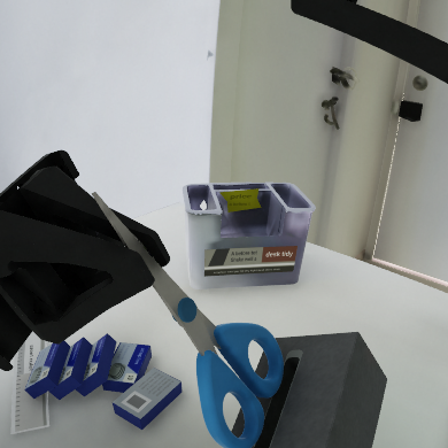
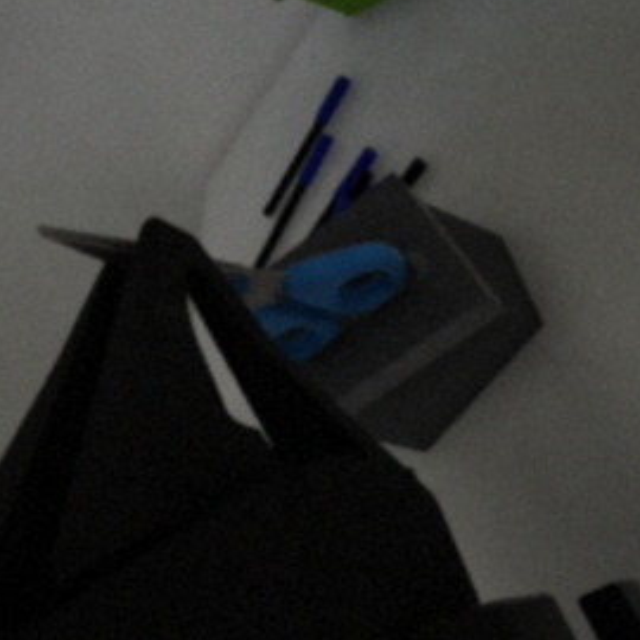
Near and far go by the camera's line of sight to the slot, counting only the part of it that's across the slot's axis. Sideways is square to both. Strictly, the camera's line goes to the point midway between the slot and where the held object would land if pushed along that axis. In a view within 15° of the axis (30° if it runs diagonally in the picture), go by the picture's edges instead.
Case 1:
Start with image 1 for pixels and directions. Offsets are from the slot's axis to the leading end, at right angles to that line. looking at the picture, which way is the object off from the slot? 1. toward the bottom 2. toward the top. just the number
1
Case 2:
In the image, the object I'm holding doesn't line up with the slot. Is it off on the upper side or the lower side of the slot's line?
lower
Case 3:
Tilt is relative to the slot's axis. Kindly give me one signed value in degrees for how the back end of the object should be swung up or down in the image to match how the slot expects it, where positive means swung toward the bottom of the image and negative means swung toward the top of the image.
+4°
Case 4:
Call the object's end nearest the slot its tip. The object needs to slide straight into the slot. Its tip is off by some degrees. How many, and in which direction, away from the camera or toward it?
2 degrees, away from the camera.
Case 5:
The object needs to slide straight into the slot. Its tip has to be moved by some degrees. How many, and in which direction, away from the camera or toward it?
2 degrees, toward the camera.
